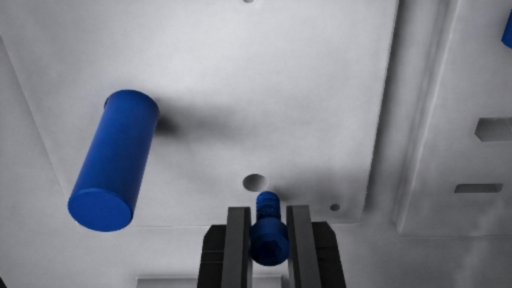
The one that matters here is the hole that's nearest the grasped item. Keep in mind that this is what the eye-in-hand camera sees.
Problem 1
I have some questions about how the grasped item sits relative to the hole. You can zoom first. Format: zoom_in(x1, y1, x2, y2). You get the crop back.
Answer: zoom_in(200, 118, 370, 288)
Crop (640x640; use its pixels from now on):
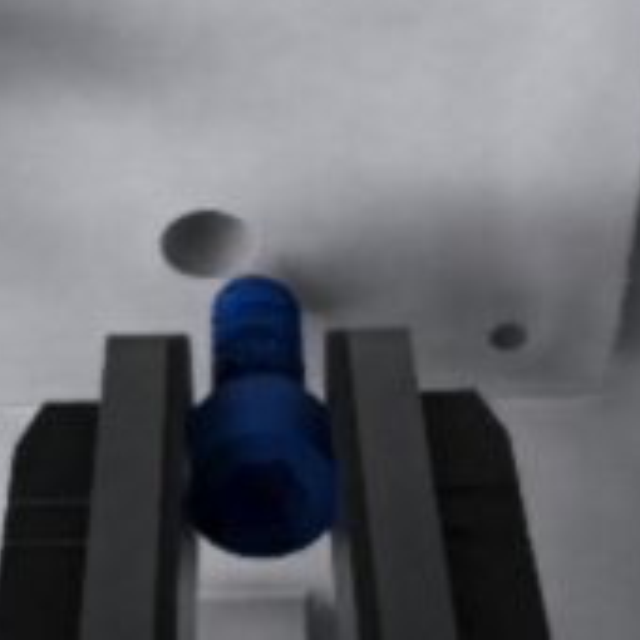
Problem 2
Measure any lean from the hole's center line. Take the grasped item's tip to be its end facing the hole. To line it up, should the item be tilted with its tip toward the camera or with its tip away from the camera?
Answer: Tilt it 15° with its tip toward the camera.
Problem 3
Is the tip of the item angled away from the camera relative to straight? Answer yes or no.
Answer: yes
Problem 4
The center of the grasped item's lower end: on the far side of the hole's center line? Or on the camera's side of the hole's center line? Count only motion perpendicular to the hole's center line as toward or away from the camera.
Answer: far side
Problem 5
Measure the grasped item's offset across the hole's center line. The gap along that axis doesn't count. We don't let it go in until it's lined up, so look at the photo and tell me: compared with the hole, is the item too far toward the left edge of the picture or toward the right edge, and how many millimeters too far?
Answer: Toward the right edge, 4.3 mm
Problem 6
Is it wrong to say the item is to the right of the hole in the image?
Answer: No
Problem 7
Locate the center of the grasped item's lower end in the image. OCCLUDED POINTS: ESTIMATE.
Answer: [255, 310]
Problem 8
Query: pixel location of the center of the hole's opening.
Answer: [209, 245]
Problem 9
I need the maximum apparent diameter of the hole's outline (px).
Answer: 94 px
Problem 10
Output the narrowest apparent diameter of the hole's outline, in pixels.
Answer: 66 px
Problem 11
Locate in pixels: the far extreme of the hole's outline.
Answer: [209, 279]
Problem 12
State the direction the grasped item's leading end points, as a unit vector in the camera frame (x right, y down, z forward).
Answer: [0.00, -0.43, 0.90]
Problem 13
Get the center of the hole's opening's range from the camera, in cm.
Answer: 17.6 cm
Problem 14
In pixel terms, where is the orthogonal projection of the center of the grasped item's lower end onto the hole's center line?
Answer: [208, 280]
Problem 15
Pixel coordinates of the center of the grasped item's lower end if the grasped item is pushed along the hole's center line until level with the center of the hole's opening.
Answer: [255, 276]
